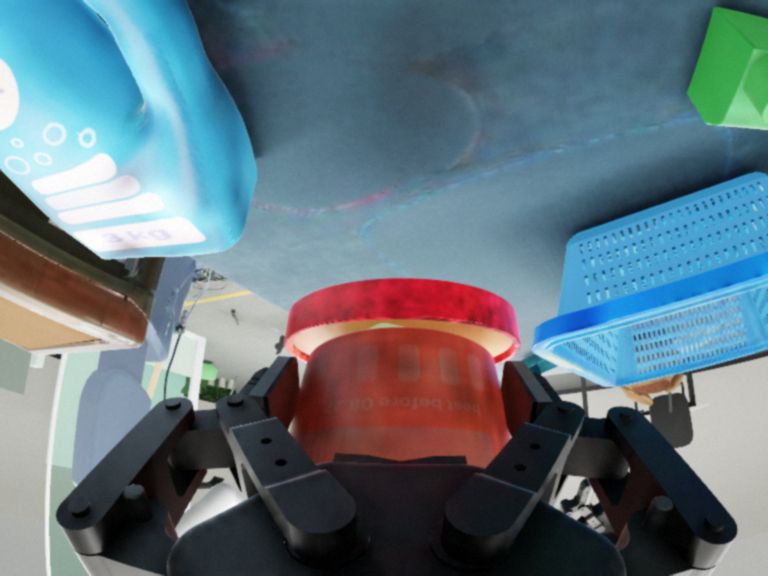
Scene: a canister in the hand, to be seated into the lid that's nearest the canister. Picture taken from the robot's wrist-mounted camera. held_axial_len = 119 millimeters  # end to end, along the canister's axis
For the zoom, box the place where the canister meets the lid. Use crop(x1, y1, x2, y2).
crop(220, 70, 690, 540)
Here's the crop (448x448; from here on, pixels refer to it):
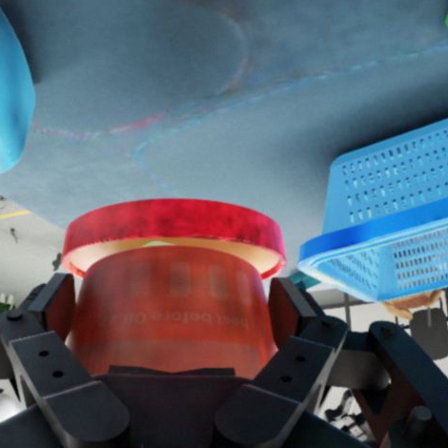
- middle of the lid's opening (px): [173, 272]
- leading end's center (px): [172, 286]
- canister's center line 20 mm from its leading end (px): [171, 327]
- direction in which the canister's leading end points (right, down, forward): [0.03, -0.82, 0.57]
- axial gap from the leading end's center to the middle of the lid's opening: 10.6 mm
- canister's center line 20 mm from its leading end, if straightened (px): [171, 328]
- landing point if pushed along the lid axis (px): [172, 264]

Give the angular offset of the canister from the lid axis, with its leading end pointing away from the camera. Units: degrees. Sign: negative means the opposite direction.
11.1

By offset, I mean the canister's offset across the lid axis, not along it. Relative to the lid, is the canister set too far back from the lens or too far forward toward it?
Too far forward toward the lens, 15.6 mm.

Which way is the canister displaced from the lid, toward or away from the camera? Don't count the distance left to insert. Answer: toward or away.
toward
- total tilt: 11.1 degrees
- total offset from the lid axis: 15.7 mm
